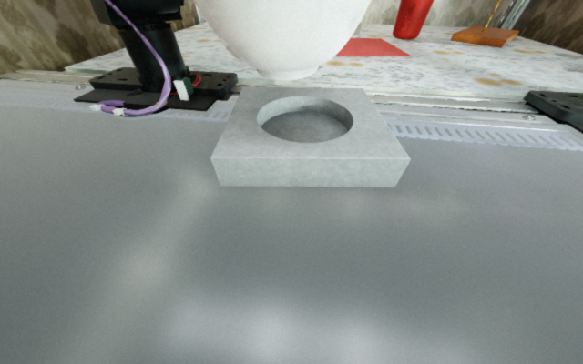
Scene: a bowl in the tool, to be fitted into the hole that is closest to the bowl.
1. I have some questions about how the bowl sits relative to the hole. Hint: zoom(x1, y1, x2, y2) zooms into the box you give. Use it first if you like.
zoom(170, 0, 430, 260)
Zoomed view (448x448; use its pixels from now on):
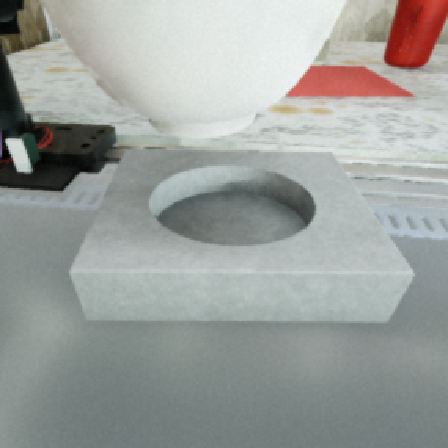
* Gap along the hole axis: 3.5 cm
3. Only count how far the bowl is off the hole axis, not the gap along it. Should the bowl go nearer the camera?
Yes
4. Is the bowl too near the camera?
No
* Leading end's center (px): (202, 116)
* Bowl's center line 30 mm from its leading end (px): (198, 35)
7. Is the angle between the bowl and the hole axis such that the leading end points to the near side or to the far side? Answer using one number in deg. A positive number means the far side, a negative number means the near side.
5
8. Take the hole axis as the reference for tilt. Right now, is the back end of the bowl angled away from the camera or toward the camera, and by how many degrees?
Toward the camera, 5 degrees
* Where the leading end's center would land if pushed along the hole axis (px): (202, 188)
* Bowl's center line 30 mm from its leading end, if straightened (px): (201, 34)
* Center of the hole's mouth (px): (232, 199)
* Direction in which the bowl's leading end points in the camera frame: [0.04, 0.64, 0.77]
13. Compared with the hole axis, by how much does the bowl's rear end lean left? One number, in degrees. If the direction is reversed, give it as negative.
3
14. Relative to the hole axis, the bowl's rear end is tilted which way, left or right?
Left
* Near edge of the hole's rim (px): (233, 246)
